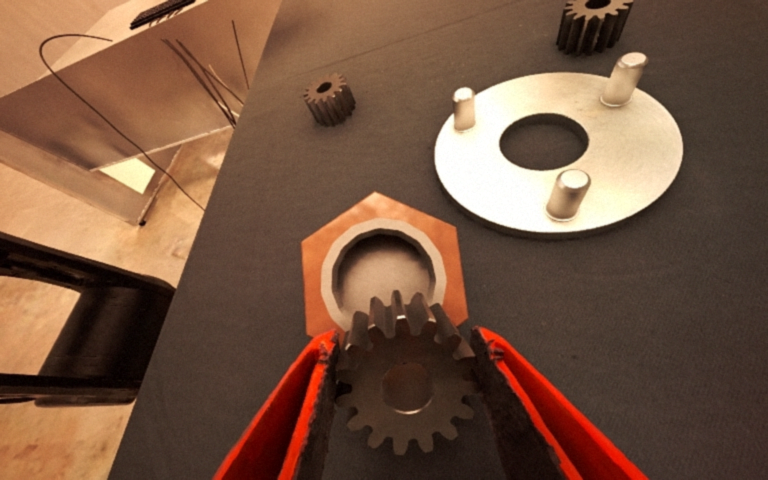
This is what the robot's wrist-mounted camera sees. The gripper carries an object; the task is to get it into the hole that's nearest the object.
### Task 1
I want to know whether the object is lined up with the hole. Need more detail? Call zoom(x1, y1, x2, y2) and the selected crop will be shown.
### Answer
zoom(170, 40, 610, 480)
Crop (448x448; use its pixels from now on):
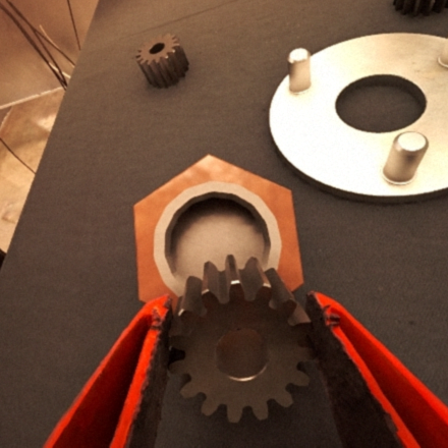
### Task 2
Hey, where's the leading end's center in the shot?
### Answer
[235, 310]
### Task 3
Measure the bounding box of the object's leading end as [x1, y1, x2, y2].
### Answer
[178, 254, 292, 363]
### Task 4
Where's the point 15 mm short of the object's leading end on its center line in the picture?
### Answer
[238, 333]
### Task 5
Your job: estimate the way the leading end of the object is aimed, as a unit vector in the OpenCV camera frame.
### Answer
[-0.02, -0.11, 0.99]
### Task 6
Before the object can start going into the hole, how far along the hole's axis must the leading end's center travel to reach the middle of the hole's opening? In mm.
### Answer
Hard to tell when looking along the axis: probably 0 to 11 mm. A look from the side would settle it.
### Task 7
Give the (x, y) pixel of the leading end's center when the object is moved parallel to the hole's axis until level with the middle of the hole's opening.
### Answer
[233, 306]
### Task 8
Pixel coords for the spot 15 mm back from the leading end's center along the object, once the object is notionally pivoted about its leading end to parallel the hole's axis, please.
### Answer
[238, 321]
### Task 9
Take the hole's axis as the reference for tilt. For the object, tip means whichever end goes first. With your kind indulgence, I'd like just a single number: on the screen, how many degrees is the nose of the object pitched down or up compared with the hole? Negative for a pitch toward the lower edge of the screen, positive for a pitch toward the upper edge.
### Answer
+14.3°
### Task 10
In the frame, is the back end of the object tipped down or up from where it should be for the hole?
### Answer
down
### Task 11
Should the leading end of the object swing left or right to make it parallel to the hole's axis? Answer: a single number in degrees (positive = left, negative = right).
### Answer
-0.3
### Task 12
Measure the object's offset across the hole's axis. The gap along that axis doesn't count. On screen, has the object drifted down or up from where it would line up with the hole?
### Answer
Down
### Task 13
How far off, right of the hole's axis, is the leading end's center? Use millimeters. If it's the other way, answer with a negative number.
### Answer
6
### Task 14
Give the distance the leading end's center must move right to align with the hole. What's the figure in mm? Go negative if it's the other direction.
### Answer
-6
